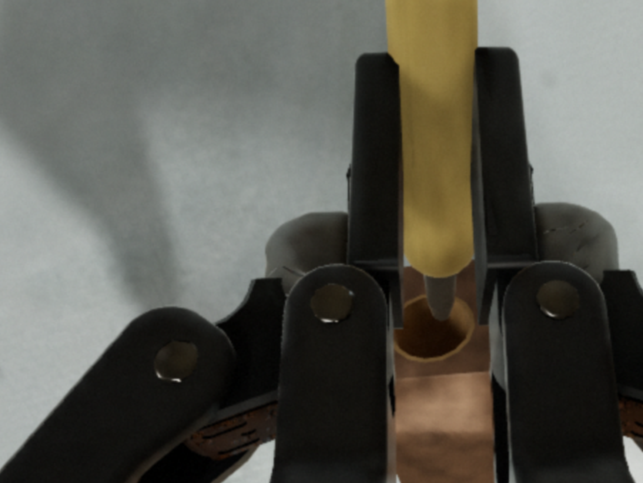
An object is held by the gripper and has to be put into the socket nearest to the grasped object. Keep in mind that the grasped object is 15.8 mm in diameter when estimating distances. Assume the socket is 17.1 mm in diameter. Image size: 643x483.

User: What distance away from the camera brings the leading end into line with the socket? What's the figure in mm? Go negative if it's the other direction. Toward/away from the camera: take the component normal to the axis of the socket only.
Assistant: 2.3
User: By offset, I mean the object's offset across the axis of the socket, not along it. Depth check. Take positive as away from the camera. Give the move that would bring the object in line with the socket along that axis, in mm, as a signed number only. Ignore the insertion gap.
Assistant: +2.3
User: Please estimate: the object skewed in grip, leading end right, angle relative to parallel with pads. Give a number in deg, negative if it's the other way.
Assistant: 1.6
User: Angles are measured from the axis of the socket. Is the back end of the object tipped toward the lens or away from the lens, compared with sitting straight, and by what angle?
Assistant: Toward the lens, 1.9°
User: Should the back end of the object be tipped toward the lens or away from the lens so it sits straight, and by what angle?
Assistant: Away from the lens, 1.9°
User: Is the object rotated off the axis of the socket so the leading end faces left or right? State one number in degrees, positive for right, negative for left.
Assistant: -7.7
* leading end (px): [441, 314]
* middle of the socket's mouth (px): [431, 326]
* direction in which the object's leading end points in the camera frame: [0.03, 0.70, 0.71]
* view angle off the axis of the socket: 39.8°
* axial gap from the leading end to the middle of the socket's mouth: 5.5 mm
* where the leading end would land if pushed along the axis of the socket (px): [445, 330]
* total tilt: 7.9°
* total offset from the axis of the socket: 3.6 mm
